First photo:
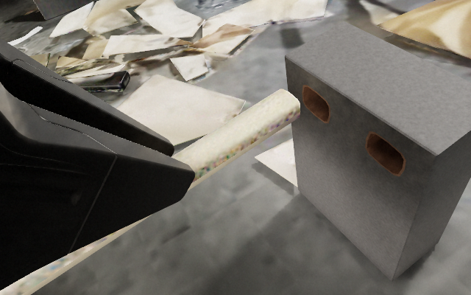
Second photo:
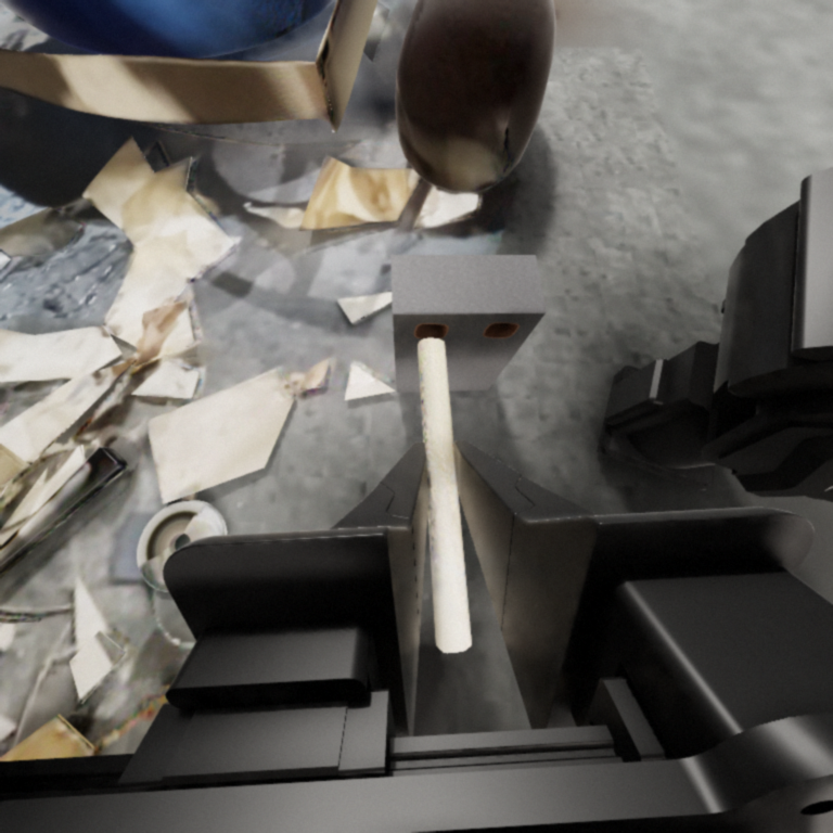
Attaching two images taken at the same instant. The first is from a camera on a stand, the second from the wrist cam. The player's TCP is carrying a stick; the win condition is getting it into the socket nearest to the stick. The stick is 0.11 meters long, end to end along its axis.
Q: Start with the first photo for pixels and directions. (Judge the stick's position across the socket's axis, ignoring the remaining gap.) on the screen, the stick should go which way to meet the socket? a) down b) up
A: a

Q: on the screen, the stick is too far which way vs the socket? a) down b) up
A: b

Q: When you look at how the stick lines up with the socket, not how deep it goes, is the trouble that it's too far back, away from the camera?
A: No

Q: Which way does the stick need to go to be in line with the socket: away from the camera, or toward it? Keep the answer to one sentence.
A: It needs to go away from the camera.

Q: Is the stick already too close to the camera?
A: Yes
